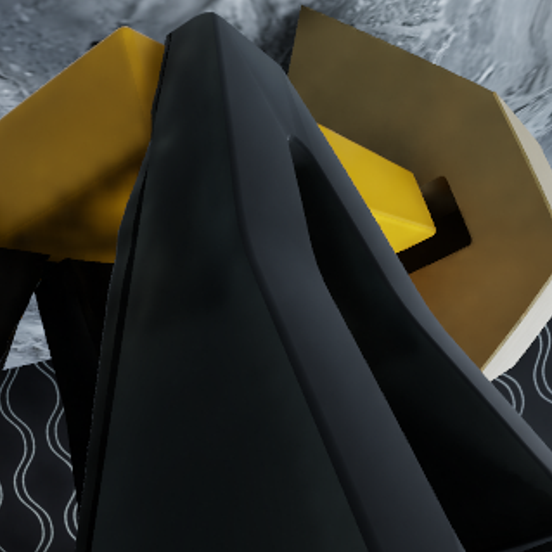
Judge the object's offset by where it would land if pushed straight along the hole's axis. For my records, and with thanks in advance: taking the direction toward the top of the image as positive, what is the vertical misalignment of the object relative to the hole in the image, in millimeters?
+1 mm
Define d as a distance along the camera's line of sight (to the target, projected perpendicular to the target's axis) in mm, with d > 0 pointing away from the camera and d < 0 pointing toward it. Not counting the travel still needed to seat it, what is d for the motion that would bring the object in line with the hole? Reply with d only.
-6
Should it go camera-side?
Yes.
